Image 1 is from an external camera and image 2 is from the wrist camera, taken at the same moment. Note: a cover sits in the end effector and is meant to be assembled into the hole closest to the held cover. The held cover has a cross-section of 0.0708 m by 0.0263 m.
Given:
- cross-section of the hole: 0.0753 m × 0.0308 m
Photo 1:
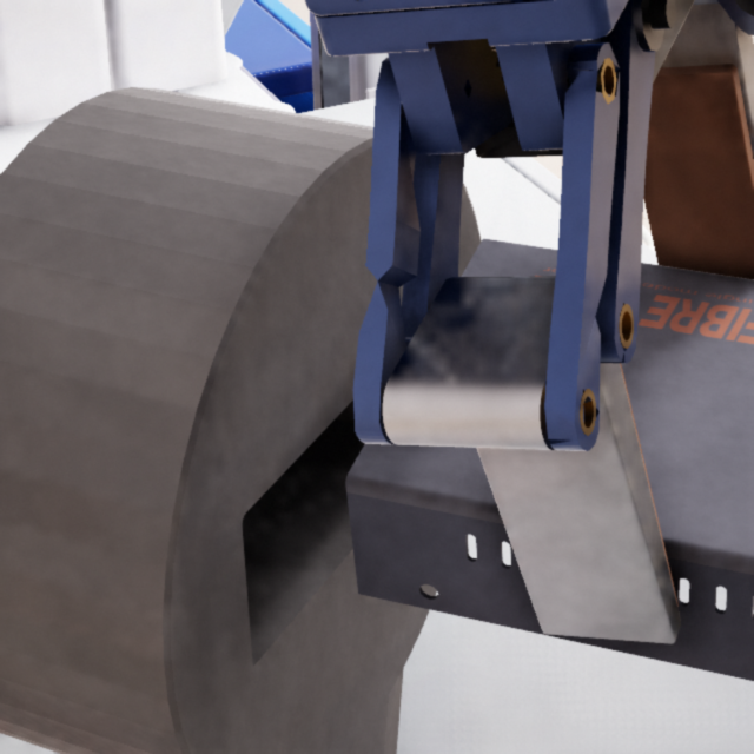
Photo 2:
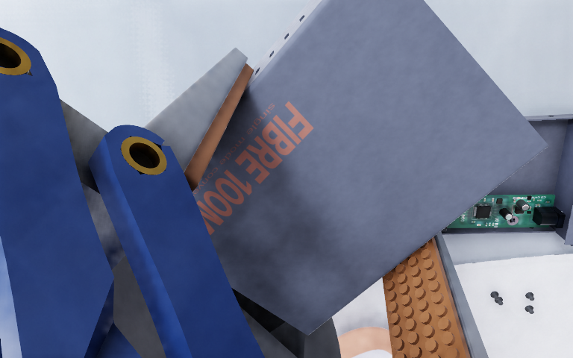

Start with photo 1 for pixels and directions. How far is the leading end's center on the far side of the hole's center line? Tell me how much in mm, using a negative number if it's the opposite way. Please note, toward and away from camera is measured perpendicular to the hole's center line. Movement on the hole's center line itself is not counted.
1.3
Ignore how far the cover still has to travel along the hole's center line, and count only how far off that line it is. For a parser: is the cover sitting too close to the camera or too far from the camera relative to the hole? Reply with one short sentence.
It is too far from the camera.
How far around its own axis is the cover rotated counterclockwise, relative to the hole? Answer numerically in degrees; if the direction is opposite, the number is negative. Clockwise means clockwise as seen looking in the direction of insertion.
8
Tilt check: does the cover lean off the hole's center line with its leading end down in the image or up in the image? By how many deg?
Down, 3°
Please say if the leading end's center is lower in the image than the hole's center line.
No
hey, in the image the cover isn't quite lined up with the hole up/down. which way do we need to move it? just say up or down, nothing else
down
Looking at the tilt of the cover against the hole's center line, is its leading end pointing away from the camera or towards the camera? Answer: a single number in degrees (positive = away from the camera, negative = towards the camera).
-4
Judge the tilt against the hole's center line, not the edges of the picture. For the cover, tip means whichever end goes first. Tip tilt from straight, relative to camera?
4° toward the camera.
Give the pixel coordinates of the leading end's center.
x=424, y=405
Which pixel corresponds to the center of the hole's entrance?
x=351, y=477
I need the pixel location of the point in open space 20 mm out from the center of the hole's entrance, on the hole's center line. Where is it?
x=452, y=503
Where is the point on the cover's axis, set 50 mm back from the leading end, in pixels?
x=700, y=456
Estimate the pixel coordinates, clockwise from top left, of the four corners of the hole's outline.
x=439, y=309, x=440, y=445, x=253, y=667, x=241, y=517
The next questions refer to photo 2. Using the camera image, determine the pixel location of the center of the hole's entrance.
x=240, y=273
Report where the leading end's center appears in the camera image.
x=233, y=259
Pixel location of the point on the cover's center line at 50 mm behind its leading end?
x=334, y=161
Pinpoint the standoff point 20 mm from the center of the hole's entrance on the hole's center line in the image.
x=277, y=245
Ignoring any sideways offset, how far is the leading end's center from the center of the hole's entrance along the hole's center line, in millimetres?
9.9 mm
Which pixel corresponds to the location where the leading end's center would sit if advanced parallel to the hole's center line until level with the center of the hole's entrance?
x=214, y=274
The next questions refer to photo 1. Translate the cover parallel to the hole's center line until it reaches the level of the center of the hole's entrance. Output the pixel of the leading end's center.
x=375, y=394
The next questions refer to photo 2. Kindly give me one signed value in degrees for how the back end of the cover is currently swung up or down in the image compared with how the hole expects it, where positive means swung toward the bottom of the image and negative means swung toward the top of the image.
-5°
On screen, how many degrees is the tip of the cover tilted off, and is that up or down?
5°, down
